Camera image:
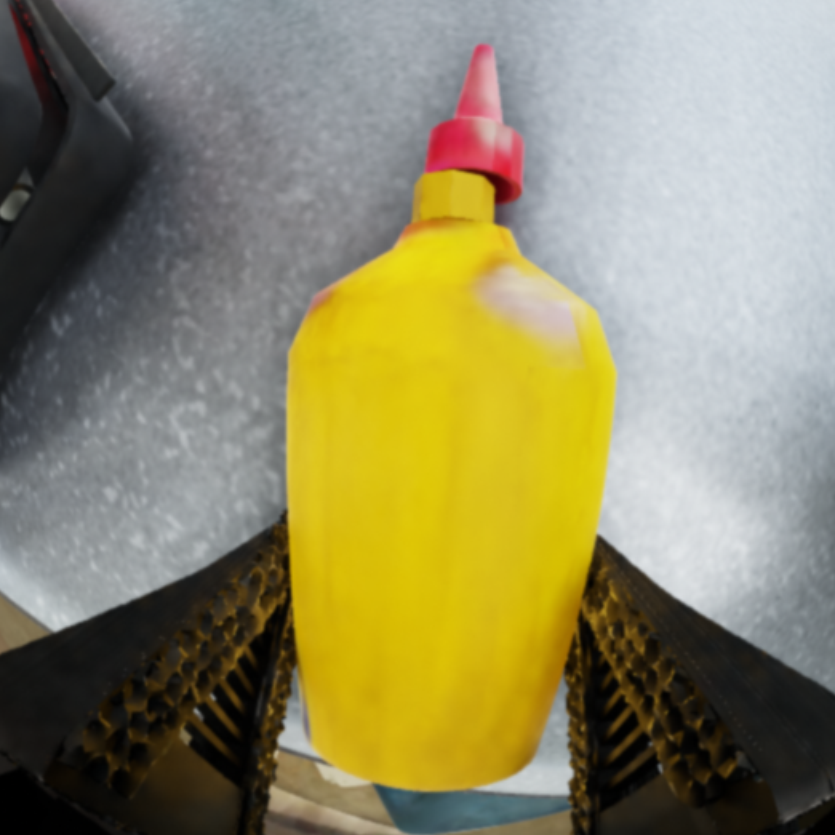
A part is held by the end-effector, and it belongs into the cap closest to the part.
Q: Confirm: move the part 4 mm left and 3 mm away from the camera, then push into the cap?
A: No. That move goes the wrong way. Swing the part's back end 3° left, pivoting on its leading end. Move the part 4 mm right and 3 mm away from the camera. Then push it straight in.
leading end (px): (454, 185)
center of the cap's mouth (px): (472, 187)
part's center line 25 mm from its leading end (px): (446, 312)
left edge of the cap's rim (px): (430, 182)
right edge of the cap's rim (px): (514, 193)
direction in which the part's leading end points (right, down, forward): [0.07, -1.00, -0.05]
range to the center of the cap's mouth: 9.3 cm
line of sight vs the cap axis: 66°
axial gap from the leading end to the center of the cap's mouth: 1 mm
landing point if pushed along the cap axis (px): (455, 179)
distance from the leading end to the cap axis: 5 mm
